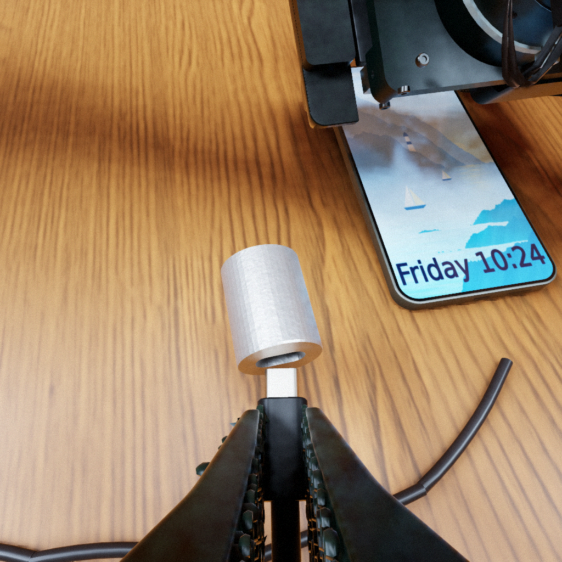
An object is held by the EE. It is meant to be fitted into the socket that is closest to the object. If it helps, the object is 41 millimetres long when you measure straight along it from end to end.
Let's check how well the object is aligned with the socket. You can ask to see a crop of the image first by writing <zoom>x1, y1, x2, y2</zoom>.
<zoom>160, 260, 460, 560</zoom>
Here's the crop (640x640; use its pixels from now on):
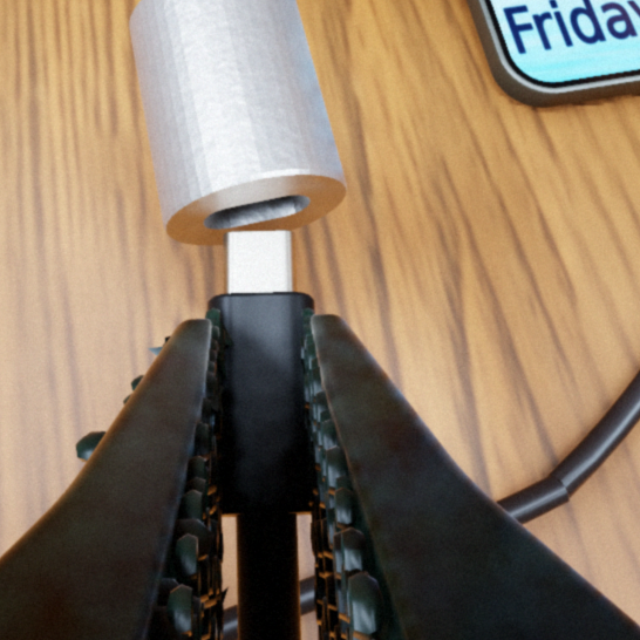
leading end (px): (258, 233)
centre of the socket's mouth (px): (257, 212)
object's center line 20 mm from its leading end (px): (263, 418)
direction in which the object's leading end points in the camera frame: [-0.03, -0.87, 0.49]
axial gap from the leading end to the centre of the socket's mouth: 2.6 mm
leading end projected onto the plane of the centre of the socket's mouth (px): (254, 212)
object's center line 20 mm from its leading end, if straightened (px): (298, 414)
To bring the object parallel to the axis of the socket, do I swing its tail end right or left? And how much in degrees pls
right, 11°
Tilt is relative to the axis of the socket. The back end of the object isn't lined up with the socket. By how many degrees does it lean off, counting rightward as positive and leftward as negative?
-11°
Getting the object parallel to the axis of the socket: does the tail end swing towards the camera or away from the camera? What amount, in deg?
away, 1°
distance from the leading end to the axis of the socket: 0.3 mm
